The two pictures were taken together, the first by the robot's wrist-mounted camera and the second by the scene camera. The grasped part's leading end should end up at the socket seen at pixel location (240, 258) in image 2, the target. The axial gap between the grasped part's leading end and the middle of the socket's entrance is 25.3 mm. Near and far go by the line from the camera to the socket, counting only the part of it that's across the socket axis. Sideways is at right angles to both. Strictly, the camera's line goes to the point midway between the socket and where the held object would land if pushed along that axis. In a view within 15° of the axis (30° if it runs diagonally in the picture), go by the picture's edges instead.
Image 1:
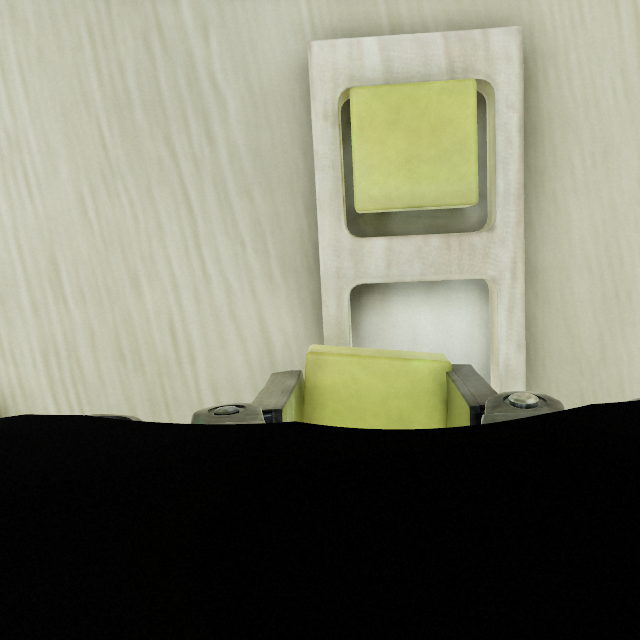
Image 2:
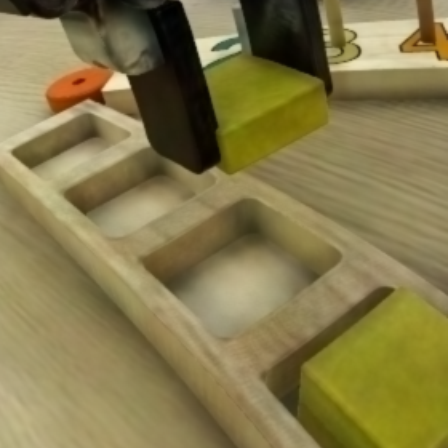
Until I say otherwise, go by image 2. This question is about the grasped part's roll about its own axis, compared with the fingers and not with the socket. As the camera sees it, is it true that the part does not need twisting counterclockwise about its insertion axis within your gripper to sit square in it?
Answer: No
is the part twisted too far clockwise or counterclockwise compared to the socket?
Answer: clockwise
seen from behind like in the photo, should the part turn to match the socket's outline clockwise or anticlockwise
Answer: anticlockwise
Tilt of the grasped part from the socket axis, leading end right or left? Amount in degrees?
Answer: 1 degree right
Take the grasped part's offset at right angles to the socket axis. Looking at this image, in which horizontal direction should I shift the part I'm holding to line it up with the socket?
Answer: To the left.
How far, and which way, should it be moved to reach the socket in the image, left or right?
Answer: 5.9 mm left
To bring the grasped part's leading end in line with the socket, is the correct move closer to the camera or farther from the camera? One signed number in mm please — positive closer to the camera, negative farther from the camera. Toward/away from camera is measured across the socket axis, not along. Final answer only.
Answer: 16.0
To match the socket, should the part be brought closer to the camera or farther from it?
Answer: Closer
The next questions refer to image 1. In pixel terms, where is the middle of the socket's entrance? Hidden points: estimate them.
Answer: (424, 352)
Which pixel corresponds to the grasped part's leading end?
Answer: (372, 414)
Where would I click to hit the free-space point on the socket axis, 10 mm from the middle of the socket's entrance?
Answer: (427, 359)
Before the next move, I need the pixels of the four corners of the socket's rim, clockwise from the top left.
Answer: (347, 283), (498, 277), (499, 420), (353, 423)
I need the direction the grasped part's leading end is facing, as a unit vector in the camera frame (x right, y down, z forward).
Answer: [0.06, -0.14, 0.99]
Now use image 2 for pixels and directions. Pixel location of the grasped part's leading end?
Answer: (244, 128)
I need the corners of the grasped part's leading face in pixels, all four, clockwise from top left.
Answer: (162, 133), (254, 88), (331, 124), (229, 178)
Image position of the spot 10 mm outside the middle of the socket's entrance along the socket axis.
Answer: (235, 223)
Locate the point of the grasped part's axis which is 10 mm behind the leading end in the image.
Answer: (235, 89)
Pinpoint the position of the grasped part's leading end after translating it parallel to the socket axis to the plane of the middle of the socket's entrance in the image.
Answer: (257, 216)
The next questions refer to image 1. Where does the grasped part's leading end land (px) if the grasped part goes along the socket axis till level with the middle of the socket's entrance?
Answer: (372, 388)
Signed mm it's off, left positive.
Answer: 13.7 mm
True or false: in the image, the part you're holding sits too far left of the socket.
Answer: True
